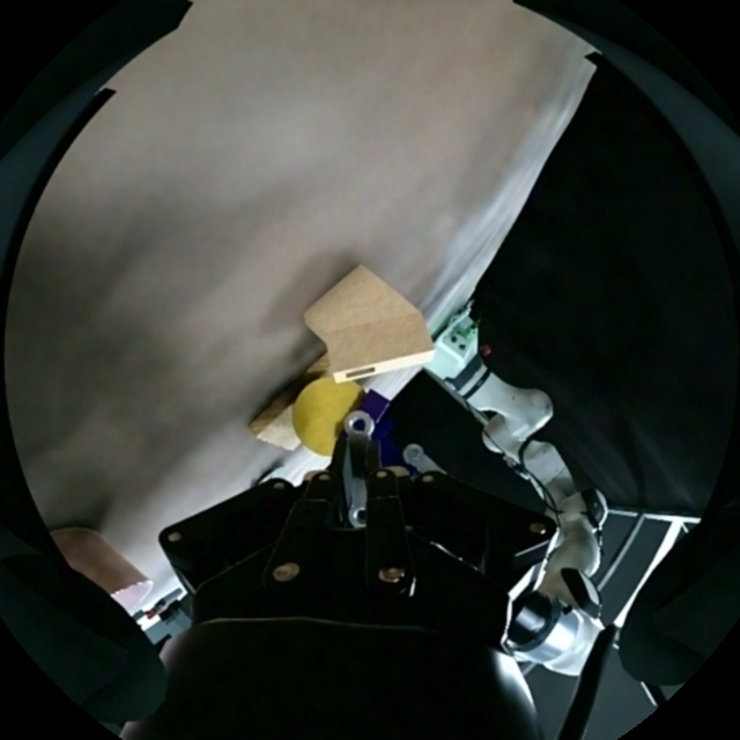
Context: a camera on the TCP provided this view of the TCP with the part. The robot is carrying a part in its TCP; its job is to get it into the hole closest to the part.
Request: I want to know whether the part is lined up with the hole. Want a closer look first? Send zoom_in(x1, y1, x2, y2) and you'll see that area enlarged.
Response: zoom_in(280, 350, 460, 530)
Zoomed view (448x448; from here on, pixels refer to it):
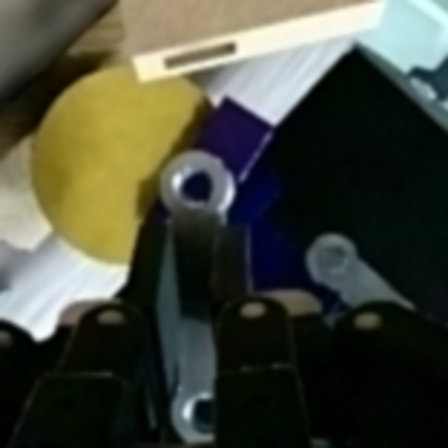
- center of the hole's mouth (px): [200, 56]
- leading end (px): [195, 152]
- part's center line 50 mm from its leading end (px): [206, 371]
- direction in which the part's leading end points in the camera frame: [-0.05, -0.96, 0.26]
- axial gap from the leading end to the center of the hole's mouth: 20.3 mm
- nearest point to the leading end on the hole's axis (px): [221, 137]
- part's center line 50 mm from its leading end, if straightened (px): [249, 367]
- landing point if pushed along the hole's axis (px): [176, 72]
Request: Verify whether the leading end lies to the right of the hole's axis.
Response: no
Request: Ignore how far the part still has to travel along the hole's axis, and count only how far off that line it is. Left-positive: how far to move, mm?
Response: -6.5 mm
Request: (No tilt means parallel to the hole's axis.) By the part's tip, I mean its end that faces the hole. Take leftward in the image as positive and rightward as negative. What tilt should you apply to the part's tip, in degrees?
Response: 11°
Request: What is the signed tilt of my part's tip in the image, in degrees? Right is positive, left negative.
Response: 11°
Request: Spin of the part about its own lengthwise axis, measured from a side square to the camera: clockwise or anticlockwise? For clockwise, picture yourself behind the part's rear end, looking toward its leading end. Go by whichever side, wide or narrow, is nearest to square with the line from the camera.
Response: anticlockwise
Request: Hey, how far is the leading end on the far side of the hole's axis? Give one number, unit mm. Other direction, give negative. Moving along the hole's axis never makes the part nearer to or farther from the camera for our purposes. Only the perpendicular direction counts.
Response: 6.1
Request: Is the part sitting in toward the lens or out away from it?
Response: out
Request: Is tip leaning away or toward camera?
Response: toward
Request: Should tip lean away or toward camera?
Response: away
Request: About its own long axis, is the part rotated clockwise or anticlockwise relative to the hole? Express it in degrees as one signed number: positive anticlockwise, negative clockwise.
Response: 12
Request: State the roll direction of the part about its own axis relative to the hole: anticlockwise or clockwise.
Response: anticlockwise
